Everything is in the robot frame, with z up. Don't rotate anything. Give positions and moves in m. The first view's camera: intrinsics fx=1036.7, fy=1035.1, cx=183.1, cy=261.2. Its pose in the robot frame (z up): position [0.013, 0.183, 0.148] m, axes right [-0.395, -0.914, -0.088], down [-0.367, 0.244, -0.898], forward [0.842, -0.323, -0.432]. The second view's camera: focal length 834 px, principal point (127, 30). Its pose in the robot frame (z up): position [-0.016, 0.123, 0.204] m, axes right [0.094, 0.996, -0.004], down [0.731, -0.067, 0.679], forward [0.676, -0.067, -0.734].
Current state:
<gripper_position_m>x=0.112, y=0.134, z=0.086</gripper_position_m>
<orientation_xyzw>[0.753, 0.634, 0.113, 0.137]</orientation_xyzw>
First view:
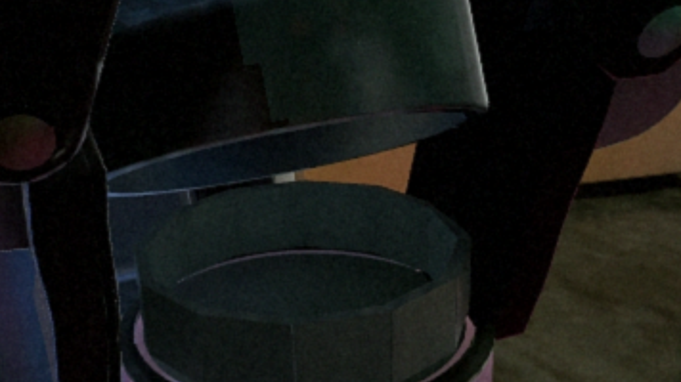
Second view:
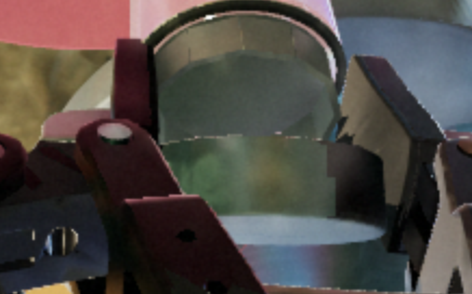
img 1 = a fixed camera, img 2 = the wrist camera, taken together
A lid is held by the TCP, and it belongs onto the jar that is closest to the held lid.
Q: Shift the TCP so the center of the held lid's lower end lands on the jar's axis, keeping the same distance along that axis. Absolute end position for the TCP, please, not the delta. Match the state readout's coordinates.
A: x=0.112, y=0.132, z=0.086
